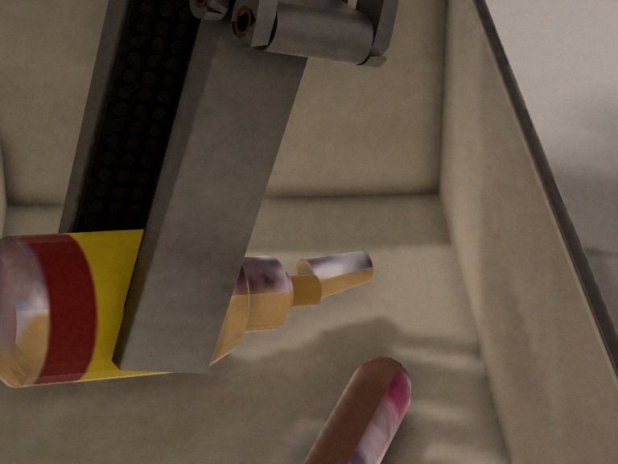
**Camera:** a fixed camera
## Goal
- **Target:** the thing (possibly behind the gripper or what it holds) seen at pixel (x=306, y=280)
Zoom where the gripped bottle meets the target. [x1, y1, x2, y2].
[220, 230, 380, 390]
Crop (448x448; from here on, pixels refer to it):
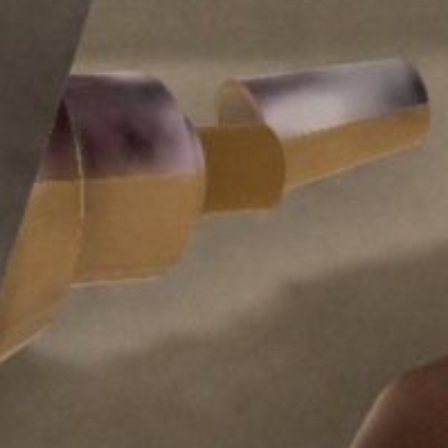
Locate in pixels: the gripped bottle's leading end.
(263, 167)
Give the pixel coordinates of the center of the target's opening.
(242, 140)
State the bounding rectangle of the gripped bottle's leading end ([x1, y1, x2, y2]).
[240, 123, 285, 210]
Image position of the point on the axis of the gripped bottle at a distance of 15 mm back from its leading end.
(109, 178)
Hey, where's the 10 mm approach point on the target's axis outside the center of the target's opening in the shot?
(139, 164)
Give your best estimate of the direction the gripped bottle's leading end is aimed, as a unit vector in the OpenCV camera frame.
[0.86, -0.05, 0.51]
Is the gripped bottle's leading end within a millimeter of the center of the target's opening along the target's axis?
Yes
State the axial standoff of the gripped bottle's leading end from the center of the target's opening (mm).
0.8
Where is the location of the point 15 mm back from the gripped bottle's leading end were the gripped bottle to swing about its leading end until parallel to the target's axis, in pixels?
(105, 205)
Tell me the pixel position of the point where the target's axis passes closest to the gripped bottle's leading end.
(234, 142)
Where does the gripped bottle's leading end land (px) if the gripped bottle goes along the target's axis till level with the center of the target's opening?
(271, 165)
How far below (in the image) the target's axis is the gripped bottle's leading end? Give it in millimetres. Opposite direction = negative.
2.6
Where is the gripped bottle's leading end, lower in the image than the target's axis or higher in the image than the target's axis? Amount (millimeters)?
2.6 mm lower
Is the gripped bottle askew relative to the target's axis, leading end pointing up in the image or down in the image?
Down
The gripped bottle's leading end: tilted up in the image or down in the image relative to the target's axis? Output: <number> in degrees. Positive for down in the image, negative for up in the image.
7.9
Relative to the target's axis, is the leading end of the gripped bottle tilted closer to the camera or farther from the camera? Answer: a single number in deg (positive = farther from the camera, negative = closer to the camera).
6.0
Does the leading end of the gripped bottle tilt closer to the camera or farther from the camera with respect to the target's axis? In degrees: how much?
6.0° farther
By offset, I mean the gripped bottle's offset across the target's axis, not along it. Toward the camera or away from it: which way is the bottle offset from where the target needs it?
Toward
